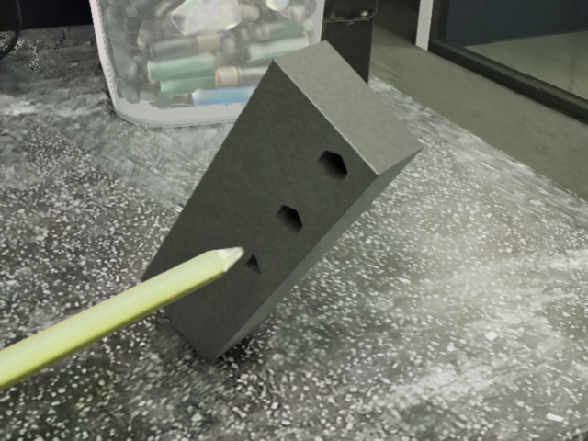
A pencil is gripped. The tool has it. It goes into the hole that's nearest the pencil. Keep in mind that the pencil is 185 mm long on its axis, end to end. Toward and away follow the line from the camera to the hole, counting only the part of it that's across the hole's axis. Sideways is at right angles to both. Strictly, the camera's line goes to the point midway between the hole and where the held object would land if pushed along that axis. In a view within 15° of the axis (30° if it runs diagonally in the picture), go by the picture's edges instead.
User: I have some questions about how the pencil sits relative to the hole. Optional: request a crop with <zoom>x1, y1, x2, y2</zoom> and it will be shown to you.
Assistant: <zoom>130, 160, 320, 350</zoom>
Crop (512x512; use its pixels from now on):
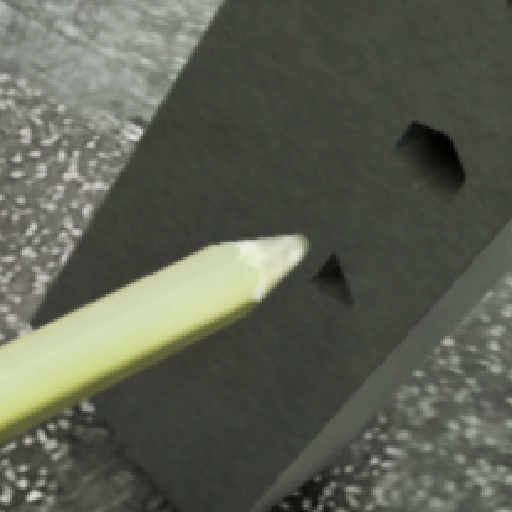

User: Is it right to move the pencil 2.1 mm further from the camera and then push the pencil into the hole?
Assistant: Not yet. That move goes the wrong way. Tilt the pencil's back end 4 degrees toward the bottom of the picture, pivoting on its leading end. Move the pencil 2.1 mm nearer to the camera. Then slide it straight in.
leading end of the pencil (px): [304, 242]
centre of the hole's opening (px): [430, 162]
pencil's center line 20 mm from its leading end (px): [165, 312]
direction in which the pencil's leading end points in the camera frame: [0.66, -0.32, 0.68]
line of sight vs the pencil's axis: 52 degrees
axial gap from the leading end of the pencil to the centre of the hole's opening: 20.4 mm
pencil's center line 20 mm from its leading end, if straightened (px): [173, 322]
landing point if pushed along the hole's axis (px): [421, 171]
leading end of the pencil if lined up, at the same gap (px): [313, 233]
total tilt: 4 degrees
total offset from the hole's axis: 2.1 mm
